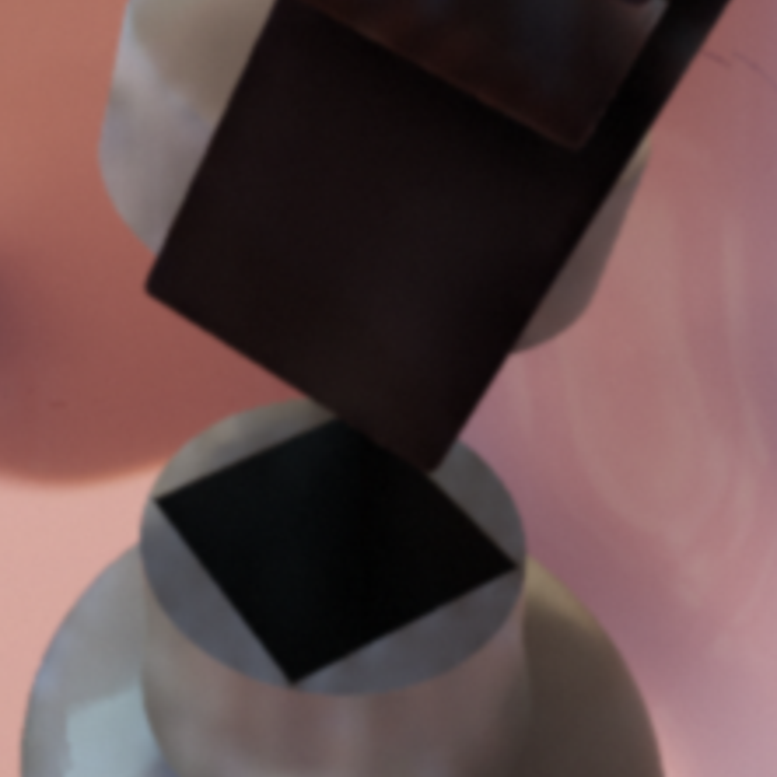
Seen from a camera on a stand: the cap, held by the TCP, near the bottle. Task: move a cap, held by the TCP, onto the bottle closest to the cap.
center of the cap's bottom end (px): [348, 187]
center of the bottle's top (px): [329, 531]
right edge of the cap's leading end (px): [598, 240]
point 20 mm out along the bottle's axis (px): [325, 336]
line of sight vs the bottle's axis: 43°
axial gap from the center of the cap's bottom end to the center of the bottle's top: 27 mm
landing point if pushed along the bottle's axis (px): [350, 451]

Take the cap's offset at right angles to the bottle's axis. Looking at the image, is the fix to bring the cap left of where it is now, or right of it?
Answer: The fix is to bring it left.

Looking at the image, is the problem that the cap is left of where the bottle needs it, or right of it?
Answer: It's right of it.

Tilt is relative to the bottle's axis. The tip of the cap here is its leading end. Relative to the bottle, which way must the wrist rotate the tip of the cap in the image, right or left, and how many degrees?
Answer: Right, 14 degrees

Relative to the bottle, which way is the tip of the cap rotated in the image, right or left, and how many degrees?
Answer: Left, 14 degrees

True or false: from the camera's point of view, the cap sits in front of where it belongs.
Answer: False

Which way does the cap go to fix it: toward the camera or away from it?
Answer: Toward the camera, 9 mm.
